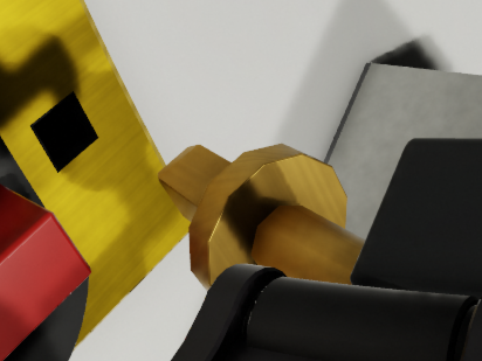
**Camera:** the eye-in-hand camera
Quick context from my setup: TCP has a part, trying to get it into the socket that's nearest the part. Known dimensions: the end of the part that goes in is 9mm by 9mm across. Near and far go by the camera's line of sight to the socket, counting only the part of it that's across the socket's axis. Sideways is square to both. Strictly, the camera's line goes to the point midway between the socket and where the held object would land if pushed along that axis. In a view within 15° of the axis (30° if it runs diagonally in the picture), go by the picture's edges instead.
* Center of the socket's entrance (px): [65, 131]
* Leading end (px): [182, 174]
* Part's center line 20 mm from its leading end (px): [252, 220]
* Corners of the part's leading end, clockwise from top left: [152, 173], [189, 141], [210, 175], [175, 206]
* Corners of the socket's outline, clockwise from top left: [33, 126], [72, 94], [95, 137], [58, 168]
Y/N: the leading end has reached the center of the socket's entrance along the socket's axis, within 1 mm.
No
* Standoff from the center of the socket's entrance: 36 mm
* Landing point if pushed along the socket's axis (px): [71, 137]
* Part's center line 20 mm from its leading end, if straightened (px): [269, 201]
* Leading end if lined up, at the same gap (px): [174, 168]
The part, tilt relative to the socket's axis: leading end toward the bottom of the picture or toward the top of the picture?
Up
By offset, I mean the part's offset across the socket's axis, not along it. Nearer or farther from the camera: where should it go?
nearer
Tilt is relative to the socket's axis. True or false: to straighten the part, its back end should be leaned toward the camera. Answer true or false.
false
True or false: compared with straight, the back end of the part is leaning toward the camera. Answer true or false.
true
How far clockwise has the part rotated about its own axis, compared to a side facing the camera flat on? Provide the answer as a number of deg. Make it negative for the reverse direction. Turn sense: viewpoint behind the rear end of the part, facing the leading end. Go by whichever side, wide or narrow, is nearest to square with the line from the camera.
19
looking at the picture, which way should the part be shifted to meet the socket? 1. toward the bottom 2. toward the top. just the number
2
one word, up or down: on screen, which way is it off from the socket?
down
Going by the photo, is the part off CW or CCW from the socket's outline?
It's off 5° CCW.
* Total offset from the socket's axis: 2 mm
